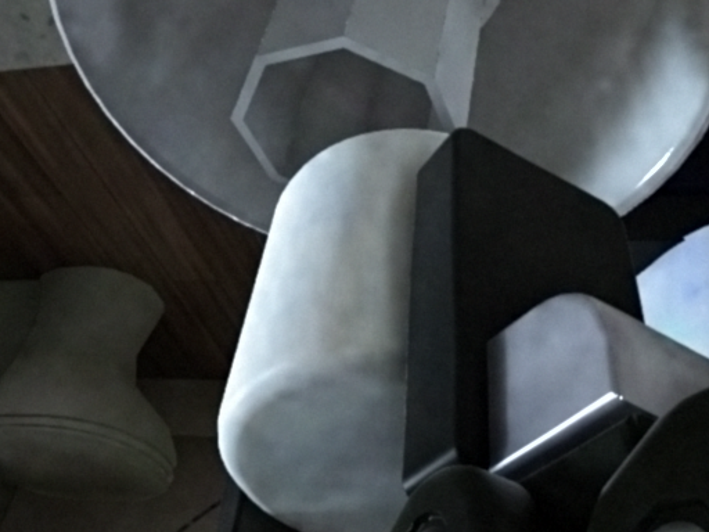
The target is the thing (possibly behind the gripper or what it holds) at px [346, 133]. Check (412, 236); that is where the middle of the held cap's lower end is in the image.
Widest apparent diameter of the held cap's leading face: 273 px
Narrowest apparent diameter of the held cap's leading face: 203 px
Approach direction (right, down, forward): [0.16, -0.77, 0.62]
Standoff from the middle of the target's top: 7.5 mm
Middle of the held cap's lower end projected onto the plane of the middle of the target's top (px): (420, 192)

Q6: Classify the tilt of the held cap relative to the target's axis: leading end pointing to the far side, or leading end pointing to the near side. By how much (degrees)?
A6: Far side, 9°

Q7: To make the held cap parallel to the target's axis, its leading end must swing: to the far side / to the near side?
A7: Near side

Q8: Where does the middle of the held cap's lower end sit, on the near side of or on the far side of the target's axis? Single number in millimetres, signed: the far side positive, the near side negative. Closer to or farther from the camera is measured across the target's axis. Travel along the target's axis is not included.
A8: 7.6

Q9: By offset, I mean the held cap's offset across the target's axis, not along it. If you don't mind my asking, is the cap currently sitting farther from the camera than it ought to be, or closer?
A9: farther

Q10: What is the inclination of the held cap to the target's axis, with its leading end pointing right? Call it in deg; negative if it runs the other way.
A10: -2

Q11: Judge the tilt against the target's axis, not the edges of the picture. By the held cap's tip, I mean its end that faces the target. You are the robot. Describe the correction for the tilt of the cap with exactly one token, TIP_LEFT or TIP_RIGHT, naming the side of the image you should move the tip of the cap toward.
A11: TIP_RIGHT
